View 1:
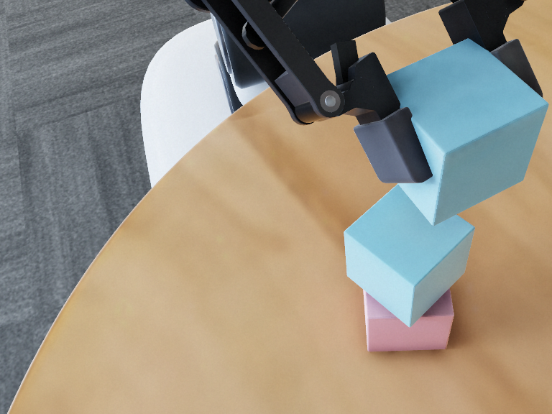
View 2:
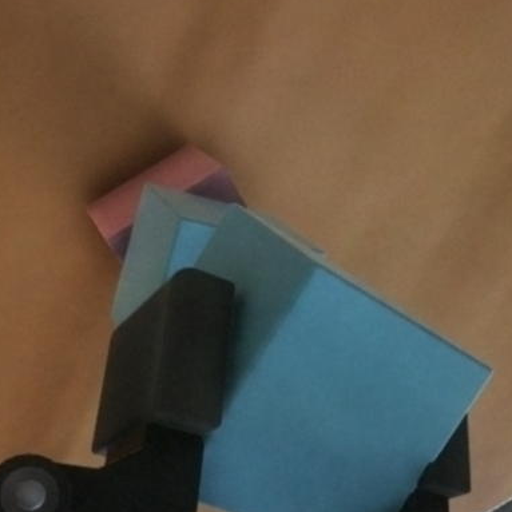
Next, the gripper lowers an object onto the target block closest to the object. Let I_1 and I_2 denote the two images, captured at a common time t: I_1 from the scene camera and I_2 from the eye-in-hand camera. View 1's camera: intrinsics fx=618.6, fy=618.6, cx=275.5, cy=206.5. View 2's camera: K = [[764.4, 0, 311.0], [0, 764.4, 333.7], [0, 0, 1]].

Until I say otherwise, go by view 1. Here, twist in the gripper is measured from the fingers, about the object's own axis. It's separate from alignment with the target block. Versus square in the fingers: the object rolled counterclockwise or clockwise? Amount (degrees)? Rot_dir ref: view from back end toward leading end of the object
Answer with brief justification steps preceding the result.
Across its leading end, its midline runs from (401, 189) to (489, 146)
Square in the fingers, that would run from (406, 194) to (484, 141)
So it's rolled about 8° clockwise
Final answer: 8° clockwise
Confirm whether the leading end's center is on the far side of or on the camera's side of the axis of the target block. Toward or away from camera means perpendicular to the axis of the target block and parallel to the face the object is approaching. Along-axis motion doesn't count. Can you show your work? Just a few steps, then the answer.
View 1: leading end at (446, 167), target block at (408, 229)
View 2: leading end at (259, 335), target block at (234, 310)
Let g be the gap along the axis, d the offset away from view 1's camera, and s the offset to the right in view 1
s ≈ 8.9 mm
In view 1 it looks 18.4 mm out along the axis: 0.55 g + 0.83 d - 0.03 s = 18.4
In view 2 it looks 5.3 mm out along the axis: 0.46 g - 0.32 d - 0.83 s = 5.3
Solving: g = 29.6 mm, d = 2.9 mm
Final answer: far side
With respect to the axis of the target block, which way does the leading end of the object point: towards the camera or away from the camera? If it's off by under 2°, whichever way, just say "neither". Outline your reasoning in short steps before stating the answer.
Leading end at (446, 167)
30 mm back along its center line: (459, 90)
If it were straight, that would be at (457, 91)
The difference has a component of 0.5 px away from the camera
At about 2.88 px/mm, that's 0.5 / 2.88 = 0.2 mm
Its back end leans asin(0.2 / 30) = 0° that way
Final answer: neither
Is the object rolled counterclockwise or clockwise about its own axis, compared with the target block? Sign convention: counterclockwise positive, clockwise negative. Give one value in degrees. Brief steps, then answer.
Across its leading end, its midline runs from (401, 189) to (489, 146)
Matched to the target block, that would run from (411, 198) to (478, 138)
So it's rolled about 16° clockwise
Final answer: -16
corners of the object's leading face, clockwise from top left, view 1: (373, 155), (458, 114), (524, 180), (432, 227)
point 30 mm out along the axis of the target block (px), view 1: (413, 171)
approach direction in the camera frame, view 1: [0.13, 0.58, 0.81]
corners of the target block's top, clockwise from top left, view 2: (179, 216), (328, 251), (281, 392), (136, 372)
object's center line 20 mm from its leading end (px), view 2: (311, 392)
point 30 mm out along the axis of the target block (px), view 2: (293, 377)
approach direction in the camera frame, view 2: [-0.39, -0.37, 0.84]
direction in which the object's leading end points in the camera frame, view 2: [-0.38, -0.36, 0.85]
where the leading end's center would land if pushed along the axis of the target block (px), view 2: (205, 275)
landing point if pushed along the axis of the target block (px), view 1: (437, 224)
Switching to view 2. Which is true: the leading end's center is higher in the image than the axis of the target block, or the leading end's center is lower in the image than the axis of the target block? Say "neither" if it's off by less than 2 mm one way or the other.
higher
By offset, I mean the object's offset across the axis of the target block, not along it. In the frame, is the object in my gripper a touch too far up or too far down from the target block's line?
up
